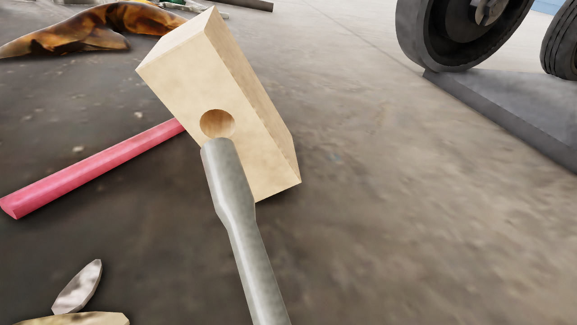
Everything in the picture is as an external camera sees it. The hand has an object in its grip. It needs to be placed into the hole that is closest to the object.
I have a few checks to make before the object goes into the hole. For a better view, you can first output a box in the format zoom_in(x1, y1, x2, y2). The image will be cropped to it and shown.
zoom_in(100, 40, 310, 250)
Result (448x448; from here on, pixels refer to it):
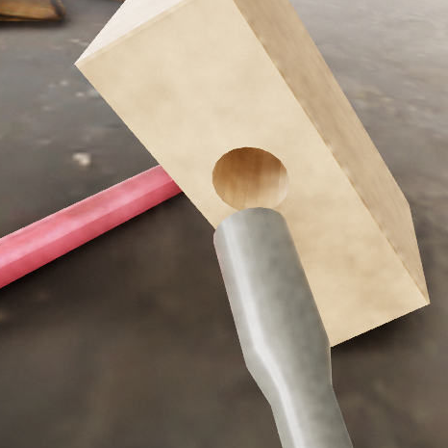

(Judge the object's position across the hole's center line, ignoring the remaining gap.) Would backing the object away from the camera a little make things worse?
No

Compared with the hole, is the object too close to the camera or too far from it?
Too close

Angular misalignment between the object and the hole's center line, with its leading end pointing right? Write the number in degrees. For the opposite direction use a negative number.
-19

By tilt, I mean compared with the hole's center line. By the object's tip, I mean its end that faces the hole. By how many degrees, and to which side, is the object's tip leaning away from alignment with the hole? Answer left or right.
19 degrees, left

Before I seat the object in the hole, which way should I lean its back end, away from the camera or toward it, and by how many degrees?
Toward the camera, by 11 degrees.

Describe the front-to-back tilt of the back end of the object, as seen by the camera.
Leaning away from the camera
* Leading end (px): (251, 233)
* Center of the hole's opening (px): (251, 181)
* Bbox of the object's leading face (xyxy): [213, 207, 287, 258]
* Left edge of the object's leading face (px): (213, 237)
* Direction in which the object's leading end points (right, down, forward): [-0.36, -0.75, 0.56]
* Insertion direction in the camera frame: [-0.11, -0.61, 0.79]
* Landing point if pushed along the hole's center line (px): (259, 173)
